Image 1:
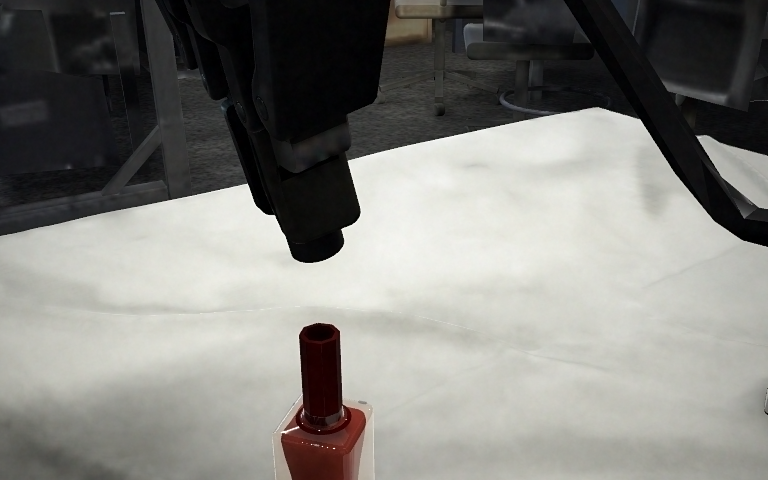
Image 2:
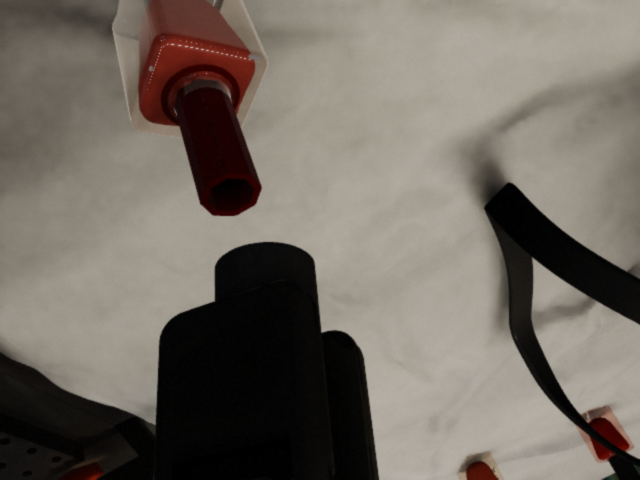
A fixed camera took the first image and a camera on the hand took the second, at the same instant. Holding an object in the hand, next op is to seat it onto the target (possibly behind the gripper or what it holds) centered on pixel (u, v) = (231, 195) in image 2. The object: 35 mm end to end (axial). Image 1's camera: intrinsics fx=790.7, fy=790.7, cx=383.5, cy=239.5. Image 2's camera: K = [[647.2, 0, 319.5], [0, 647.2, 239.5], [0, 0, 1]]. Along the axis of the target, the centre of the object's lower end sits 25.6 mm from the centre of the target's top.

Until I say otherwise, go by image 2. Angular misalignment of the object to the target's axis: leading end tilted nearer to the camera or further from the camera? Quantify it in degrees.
6 degrees nearer

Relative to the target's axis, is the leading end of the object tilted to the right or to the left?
Right

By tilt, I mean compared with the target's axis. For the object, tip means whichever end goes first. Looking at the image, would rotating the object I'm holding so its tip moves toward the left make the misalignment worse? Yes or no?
No

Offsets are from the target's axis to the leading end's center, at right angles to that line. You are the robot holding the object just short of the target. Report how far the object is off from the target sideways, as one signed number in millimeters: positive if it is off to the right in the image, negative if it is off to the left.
+1.9 mm

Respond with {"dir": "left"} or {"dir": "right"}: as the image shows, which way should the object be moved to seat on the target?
{"dir": "left"}

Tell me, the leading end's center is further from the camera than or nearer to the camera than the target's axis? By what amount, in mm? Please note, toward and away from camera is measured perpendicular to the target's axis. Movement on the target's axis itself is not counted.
8.0 mm nearer

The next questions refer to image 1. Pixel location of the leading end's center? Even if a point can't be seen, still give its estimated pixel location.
(318, 247)

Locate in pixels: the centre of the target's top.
(319, 333)

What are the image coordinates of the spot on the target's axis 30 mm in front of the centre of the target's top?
(315, 245)

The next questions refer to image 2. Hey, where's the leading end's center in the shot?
(265, 267)

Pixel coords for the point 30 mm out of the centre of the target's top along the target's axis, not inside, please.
(268, 316)

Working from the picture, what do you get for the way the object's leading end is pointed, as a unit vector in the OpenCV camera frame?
[-0.09, -0.85, 0.53]

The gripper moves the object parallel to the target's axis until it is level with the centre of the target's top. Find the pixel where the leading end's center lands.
(231, 165)

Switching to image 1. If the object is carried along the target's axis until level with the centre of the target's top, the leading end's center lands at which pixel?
(321, 319)
